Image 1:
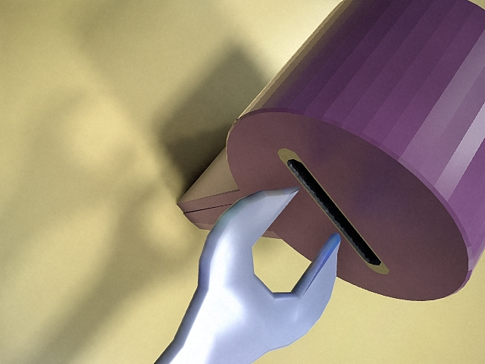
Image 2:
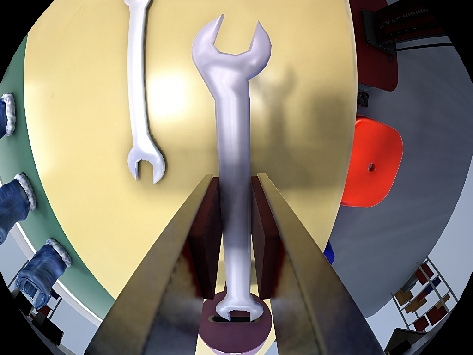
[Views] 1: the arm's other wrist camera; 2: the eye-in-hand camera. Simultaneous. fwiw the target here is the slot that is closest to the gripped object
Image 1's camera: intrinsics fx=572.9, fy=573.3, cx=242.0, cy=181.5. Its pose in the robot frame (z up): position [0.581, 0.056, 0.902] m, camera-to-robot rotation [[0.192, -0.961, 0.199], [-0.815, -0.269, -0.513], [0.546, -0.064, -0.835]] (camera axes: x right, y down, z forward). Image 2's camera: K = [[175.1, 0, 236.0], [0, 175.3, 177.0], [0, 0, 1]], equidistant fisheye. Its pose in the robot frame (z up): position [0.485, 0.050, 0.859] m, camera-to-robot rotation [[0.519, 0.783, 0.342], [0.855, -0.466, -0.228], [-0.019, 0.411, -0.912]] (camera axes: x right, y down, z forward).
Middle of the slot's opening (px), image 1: [335, 214]
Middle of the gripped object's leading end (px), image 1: [318, 210]
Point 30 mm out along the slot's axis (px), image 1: [256, 329]
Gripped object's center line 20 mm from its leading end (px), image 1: [258, 285]
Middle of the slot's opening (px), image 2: [233, 319]
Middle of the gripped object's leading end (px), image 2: [240, 320]
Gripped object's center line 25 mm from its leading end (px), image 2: [239, 304]
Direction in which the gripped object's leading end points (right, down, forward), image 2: [0.03, 0.95, 0.31]
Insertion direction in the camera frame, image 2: [0.03, 0.91, 0.41]
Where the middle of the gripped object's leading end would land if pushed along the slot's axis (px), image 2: [240, 321]
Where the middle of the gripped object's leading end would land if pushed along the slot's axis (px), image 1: [327, 198]

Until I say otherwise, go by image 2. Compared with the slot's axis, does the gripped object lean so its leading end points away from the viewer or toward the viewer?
Toward

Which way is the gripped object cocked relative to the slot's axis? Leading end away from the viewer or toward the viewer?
Toward

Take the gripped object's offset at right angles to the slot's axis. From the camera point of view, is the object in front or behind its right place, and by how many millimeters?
In front, 2.1 mm

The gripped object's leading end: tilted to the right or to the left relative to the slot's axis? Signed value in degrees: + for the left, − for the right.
0.6

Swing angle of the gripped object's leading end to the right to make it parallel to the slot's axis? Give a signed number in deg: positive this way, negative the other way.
0.6

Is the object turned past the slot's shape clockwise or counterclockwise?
clockwise

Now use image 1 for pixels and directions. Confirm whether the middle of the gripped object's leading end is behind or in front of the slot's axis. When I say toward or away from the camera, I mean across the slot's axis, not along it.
In front

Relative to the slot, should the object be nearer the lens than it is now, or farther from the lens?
Farther
